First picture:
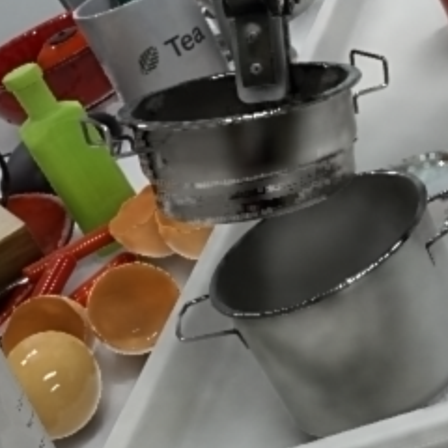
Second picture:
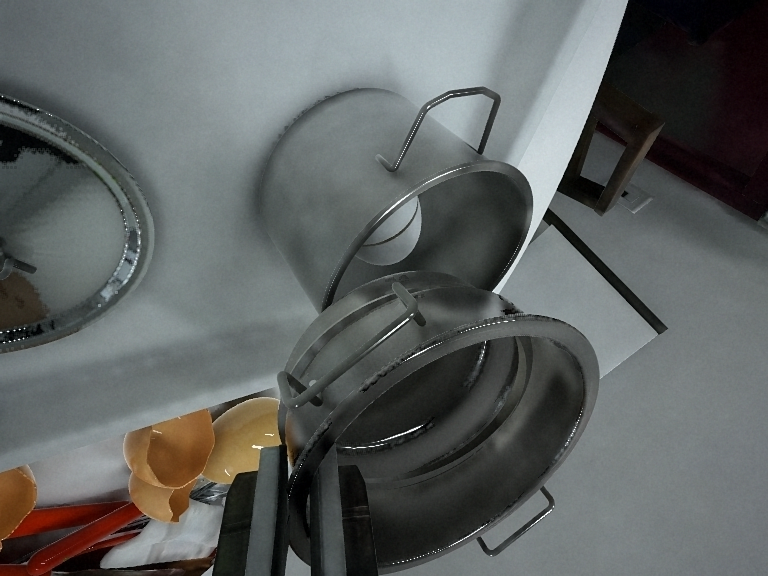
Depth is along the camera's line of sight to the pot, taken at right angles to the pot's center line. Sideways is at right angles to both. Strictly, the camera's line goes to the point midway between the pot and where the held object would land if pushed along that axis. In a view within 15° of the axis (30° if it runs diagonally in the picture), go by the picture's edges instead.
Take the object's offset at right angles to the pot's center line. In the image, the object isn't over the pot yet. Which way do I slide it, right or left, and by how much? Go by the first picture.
Right, 11.7 mm
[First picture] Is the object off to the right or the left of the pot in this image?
The left
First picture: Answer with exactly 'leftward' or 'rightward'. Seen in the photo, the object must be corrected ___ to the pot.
rightward
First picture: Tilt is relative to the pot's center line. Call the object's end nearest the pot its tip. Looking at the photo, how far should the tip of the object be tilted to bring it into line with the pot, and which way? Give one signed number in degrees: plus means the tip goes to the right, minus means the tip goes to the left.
17°
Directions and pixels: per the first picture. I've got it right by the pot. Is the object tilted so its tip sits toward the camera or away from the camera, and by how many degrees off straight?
Tip toward the camera, 6°
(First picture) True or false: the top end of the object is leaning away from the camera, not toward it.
True
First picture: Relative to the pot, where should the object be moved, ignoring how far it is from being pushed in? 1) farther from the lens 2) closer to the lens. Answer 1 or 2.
2
